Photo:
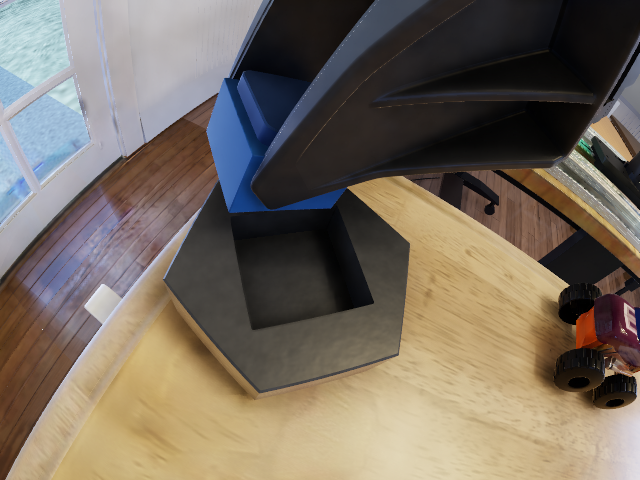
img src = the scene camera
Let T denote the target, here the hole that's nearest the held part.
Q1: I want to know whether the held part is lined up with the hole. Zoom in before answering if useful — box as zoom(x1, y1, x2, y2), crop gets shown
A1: zoom(70, 40, 420, 390)
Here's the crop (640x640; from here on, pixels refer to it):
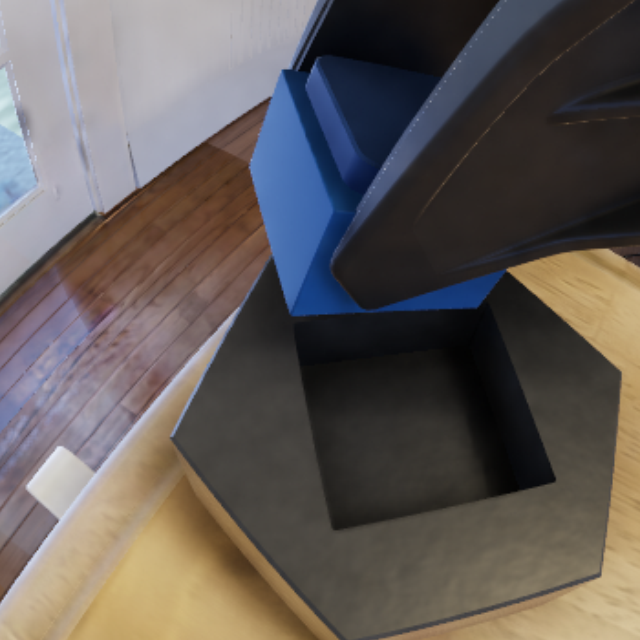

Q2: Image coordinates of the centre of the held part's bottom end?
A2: [360, 234]

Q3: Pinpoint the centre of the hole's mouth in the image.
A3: [420, 401]

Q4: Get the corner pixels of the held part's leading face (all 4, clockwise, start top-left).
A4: [248, 165], [411, 178], [478, 309], [290, 316]

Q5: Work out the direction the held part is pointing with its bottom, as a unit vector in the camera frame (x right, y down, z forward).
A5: [-0.45, 0.56, 0.70]

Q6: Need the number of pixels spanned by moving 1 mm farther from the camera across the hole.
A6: 5.4

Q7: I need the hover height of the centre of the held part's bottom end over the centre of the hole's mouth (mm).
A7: 13.7 mm

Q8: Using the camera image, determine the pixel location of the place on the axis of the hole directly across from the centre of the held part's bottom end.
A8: [438, 355]

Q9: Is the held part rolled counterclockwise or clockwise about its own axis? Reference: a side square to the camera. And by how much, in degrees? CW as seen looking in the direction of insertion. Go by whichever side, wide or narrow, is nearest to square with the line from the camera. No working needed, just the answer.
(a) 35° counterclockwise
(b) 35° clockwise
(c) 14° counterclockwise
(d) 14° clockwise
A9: a

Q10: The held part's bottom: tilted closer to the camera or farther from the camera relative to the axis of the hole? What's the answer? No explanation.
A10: closer

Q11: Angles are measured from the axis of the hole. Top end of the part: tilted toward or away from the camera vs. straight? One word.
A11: away

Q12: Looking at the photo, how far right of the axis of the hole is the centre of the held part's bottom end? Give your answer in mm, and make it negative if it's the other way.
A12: -15.8

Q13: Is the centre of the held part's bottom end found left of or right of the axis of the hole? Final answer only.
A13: left

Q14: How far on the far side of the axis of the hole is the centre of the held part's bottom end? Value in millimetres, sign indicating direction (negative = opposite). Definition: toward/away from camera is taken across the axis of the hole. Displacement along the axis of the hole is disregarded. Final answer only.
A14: 19.6

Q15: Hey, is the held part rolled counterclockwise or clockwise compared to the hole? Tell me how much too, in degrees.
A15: counterclockwise, 7°

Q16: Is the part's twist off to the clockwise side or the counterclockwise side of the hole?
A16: counterclockwise

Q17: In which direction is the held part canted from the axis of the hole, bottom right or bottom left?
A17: left

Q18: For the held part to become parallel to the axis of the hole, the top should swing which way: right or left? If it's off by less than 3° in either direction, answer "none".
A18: left

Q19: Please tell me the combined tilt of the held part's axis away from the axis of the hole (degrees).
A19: 14°
